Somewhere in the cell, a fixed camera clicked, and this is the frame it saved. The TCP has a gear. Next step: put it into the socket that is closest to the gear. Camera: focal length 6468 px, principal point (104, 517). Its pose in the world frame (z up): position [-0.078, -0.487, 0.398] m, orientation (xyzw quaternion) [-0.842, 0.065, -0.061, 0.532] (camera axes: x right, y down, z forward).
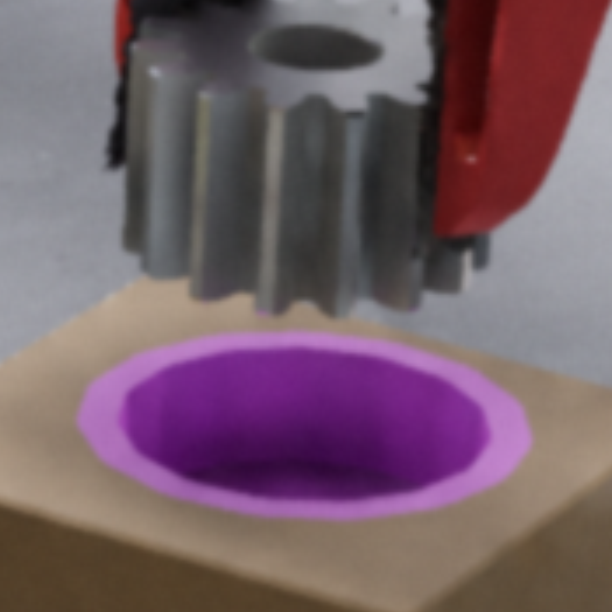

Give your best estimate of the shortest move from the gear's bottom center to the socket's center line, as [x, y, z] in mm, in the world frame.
[2.5, 6.7, 0.0]
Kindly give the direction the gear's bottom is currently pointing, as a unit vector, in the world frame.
[-0.01, -0.02, -1.00]
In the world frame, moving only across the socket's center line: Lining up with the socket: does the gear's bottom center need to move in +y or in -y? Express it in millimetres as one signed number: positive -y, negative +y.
-7
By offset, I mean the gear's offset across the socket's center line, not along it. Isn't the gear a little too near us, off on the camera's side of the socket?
Yes
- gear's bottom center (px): (305, 250)
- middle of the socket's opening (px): (304, 422)
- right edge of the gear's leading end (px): (488, 260)
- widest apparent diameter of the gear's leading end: 365 px
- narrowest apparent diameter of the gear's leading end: 133 px
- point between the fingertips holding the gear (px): (293, 173)
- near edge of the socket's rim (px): (300, 501)
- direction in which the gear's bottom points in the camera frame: [-0.04, 0.91, 0.41]
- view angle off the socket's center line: 66°
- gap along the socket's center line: 25 mm
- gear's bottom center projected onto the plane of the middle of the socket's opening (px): (295, 446)
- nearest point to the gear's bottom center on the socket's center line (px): (314, 227)
